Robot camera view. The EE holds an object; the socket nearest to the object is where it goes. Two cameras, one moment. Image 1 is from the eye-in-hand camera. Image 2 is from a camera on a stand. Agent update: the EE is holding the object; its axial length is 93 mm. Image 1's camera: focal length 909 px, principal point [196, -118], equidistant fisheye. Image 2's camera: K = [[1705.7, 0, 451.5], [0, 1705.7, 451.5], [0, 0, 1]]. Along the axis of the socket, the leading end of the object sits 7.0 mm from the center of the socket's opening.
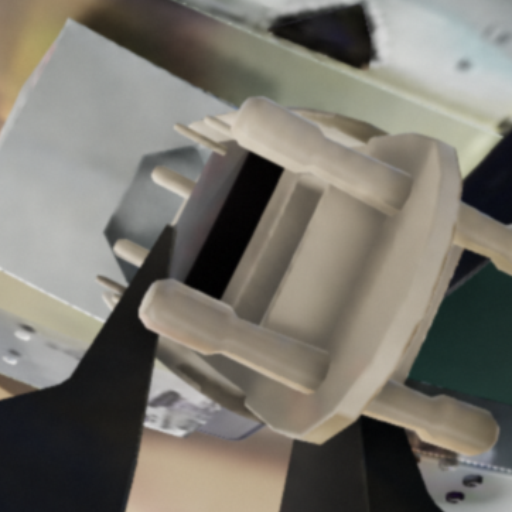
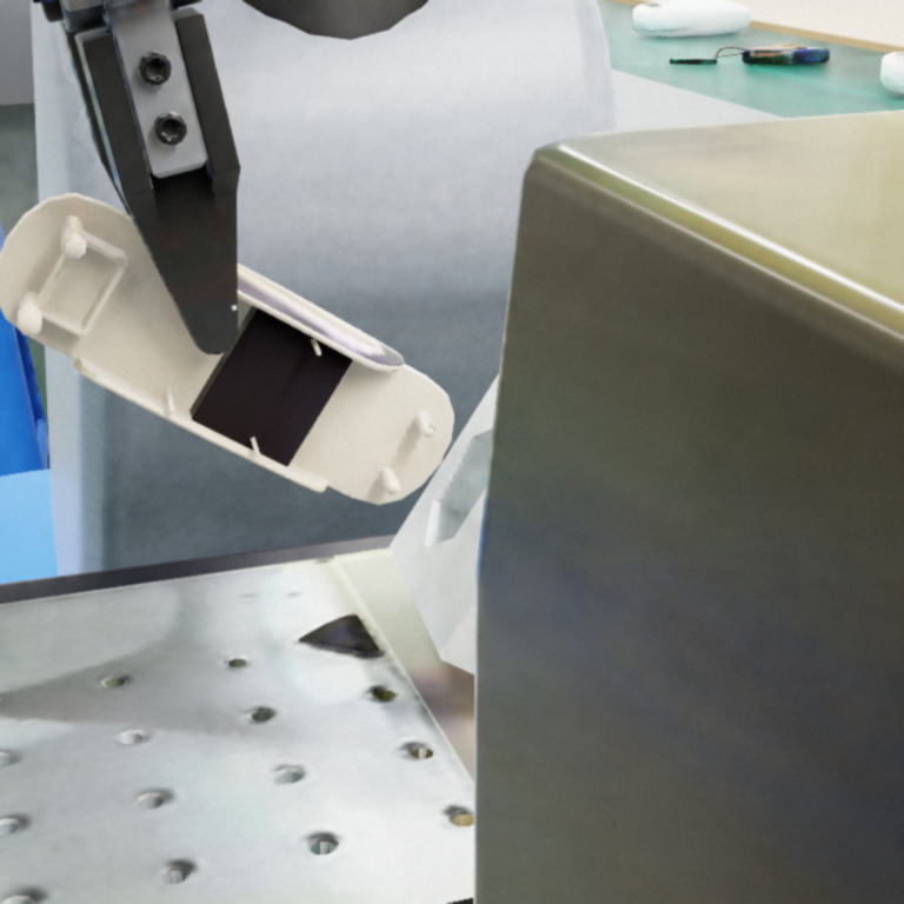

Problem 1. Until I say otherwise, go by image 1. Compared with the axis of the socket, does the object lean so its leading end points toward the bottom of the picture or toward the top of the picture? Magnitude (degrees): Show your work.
Leading end at [175, 229]
50 mm back along its center line: [255, 255]
If it were straight, that would be at [253, 252]
The difference has a component of 2.9 px toward the bottom of the picture
At about 8.39 px/mm, that's 2.9 / 8.39 = 0.3 mm
Its tail end leans asin(0.3 / 50) = 0° that way
=> 0°
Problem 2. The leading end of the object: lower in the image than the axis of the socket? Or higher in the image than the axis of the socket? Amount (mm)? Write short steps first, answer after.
Leading end at [175, 229], socket at [170, 217]
Gap along the axis ≈ 7.0 mm
Pushed straight in, it lands at [167, 227]
Its miss has a component of 10.3 px toward the bottom of the picture
Scale that way ≈ 5.55 px/mm
Offset = 10.3 / 5.55 = 1.9 mm
=> lower, 1.9 mm
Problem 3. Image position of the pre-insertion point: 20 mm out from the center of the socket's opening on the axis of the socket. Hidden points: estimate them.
[193, 222]
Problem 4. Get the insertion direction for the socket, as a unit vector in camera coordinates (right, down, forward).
[-0.20, 0.31, 0.93]
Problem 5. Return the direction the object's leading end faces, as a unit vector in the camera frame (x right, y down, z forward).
[-0.21, 0.31, 0.93]
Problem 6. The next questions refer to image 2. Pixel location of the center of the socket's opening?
[463, 486]
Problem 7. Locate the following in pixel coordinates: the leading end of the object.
[438, 463]
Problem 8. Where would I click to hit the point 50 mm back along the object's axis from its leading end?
[219, 349]
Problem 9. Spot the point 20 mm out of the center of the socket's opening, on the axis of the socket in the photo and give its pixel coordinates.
[379, 443]
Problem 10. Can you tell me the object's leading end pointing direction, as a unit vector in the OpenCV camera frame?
[0.82, 0.43, 0.38]
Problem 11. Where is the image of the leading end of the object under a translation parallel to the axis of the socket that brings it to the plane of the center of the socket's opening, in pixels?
[467, 477]
